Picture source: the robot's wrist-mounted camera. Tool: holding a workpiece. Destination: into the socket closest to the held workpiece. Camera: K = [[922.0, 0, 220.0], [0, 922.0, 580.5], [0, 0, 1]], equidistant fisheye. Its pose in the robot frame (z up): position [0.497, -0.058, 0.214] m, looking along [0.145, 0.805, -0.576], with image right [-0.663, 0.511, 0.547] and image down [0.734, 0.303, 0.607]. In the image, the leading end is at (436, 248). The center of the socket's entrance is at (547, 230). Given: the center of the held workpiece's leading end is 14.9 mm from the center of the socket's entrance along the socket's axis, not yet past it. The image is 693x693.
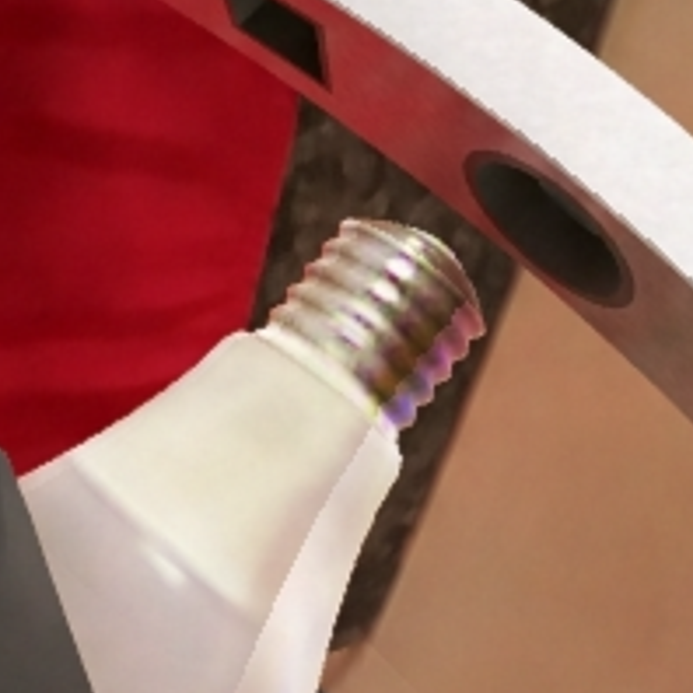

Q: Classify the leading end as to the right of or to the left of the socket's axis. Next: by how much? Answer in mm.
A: 10.5 mm left
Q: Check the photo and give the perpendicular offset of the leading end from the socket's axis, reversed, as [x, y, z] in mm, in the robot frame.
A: [0.0, 7.8, 7.2]
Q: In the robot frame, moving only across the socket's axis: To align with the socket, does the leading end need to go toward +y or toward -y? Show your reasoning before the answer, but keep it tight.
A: Move to the right ≈ 10.5 mm, along [0.00, 0.61, 0.80]
Move further from the camera ≈ 1.8 mm, along [0.00, 0.80, -0.61]
y: 10.5 × 0.61 + 1.8 × 0.8 = 7.8 mm
Final answer: +y
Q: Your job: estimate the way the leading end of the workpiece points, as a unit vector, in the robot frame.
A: [-1.00, -0.04, -0.06]
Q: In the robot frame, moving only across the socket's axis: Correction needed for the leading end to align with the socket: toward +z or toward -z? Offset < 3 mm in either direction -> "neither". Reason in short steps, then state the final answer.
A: Move to the right ≈ 10.5 mm, along [0.00, 0.61, 0.80]
Move further from the camera ≈ 1.8 mm, along [0.00, 0.80, -0.61]
z: 10.5 × 0.8 + 1.8 × -0.61 = 7.3 mm
Final answer: +z
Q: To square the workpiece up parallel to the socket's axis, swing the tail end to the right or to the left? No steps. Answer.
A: Left
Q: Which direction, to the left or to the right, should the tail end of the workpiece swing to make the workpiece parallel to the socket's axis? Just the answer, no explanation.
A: Left
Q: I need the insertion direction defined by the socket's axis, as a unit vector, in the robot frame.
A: [-1.00, 0.00, 0.00]
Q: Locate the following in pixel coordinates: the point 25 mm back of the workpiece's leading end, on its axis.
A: (333, 378)
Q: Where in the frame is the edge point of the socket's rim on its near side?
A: (574, 206)
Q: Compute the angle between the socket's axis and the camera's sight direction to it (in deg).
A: 69
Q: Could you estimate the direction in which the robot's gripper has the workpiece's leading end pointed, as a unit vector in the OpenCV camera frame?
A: [0.61, -0.78, -0.14]
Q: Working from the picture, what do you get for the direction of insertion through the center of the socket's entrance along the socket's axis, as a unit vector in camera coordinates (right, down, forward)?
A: [0.66, -0.73, -0.14]
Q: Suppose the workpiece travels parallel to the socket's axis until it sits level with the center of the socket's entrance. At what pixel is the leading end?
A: (498, 180)
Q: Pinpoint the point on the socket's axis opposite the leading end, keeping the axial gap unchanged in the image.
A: (486, 298)
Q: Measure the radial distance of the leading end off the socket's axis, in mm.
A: 10.6
